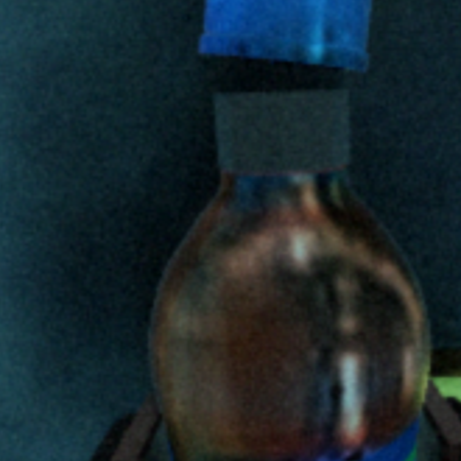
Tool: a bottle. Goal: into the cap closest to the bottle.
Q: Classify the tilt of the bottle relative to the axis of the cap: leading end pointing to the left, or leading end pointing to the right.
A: left

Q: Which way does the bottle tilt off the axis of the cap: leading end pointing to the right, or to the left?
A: left

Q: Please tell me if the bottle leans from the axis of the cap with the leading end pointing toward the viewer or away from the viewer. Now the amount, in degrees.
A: away, 1.3 degrees

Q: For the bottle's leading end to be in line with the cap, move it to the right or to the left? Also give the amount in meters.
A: 0.0000 m
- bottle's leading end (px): x=281, y=91
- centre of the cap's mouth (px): x=283, y=62
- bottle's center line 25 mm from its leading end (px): x=286, y=220
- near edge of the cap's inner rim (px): x=284, y=60
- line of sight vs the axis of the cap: 88.7 degrees
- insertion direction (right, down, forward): [0.10, -0.94, -0.31]
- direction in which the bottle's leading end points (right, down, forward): [-0.03, -0.95, -0.30]
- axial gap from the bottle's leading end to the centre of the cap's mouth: 0.0053 m
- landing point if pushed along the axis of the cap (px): x=283, y=62
